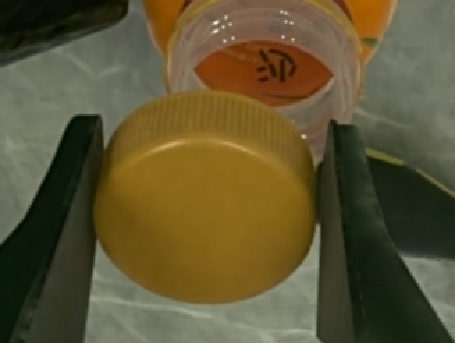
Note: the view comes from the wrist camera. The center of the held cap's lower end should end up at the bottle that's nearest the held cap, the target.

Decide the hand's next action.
Shift the held cap 9.2 mm right and 11.7 mm towards the camera. Then guide it straight on.

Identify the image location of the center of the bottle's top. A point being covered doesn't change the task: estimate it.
(262,109)

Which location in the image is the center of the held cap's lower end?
(208,176)

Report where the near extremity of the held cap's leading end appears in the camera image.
(213,89)

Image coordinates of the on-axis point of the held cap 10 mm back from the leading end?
(204,216)

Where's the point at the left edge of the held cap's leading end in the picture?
(102,168)

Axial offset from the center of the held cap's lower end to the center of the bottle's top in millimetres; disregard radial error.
6.2 mm

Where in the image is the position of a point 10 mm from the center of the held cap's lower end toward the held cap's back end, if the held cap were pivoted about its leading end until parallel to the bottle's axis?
(204,216)

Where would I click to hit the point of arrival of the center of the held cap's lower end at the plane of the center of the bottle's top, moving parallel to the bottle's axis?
(211,153)
